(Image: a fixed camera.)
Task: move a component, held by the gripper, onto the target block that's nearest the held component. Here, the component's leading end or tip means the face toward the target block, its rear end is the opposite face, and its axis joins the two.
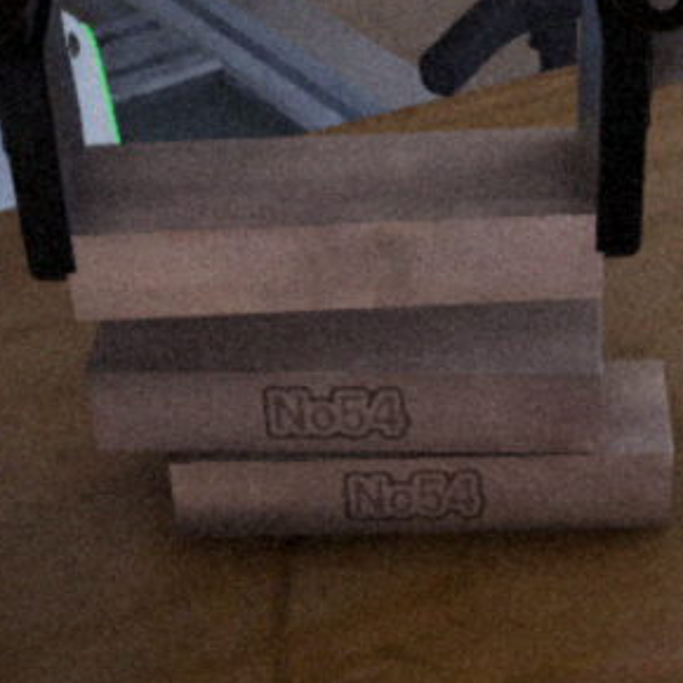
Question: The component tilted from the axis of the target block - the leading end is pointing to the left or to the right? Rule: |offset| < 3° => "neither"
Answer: neither

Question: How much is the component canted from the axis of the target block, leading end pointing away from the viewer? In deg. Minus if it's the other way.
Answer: 1

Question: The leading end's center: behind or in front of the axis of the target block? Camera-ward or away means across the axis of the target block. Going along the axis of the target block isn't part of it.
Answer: behind

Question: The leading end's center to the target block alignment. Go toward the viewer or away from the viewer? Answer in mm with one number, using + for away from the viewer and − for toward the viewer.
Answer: -1.9

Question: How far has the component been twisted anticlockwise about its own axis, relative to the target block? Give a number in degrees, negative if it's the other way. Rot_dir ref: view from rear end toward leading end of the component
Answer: 6

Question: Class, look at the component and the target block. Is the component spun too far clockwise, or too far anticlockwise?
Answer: anticlockwise
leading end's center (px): (340, 262)
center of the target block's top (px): (349, 325)
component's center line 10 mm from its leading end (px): (336, 204)
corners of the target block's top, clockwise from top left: (113, 278), (603, 281), (603, 376), (80, 372)
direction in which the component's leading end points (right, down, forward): [-0.01, 0.79, 0.61]
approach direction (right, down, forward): [0.00, 0.80, 0.60]
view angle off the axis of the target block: 56°
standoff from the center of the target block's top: 10.0 mm
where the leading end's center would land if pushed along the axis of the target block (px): (344, 318)
